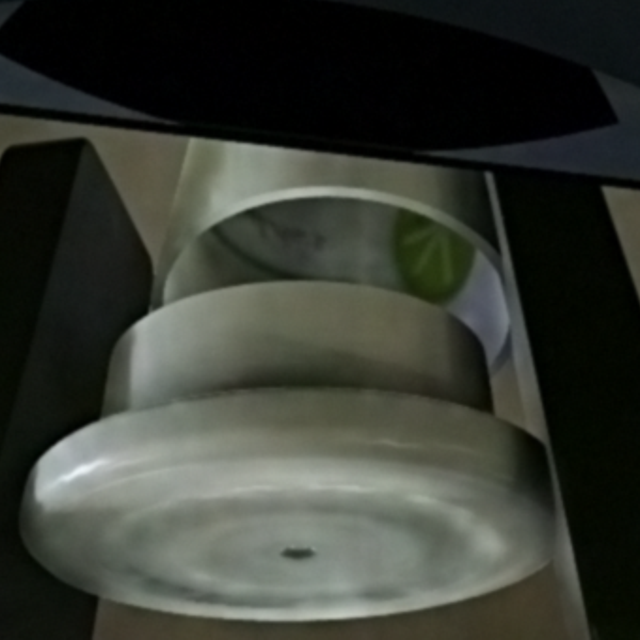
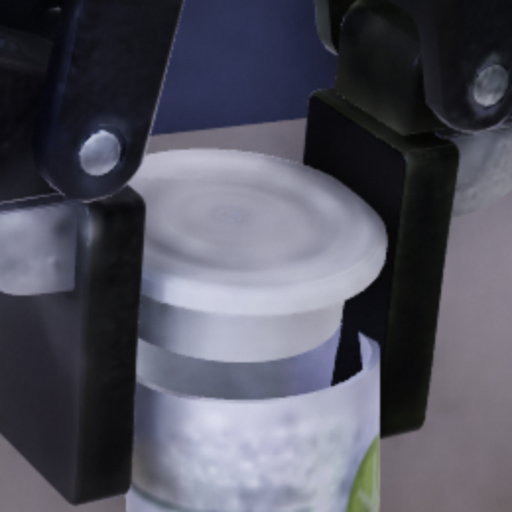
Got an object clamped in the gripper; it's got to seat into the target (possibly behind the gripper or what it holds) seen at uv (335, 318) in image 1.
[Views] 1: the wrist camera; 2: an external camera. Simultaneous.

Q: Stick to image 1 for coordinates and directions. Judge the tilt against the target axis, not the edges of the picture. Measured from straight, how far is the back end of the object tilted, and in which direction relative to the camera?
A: 9.8°, away from the camera
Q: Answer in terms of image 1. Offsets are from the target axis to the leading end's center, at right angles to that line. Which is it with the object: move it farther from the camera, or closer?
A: Move it farther from the camera, 1.8 mm.
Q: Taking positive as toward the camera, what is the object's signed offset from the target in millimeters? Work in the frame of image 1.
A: +1.8 mm
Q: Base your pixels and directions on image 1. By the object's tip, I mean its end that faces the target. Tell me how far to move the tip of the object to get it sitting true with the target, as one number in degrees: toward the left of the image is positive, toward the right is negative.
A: -4.0°
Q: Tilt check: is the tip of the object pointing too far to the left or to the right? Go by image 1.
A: left
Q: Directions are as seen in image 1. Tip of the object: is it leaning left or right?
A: Left.
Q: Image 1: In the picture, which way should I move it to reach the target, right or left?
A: right
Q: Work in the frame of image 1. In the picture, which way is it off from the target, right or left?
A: left
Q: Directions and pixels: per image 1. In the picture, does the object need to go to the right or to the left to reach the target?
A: It needs to go to the right.
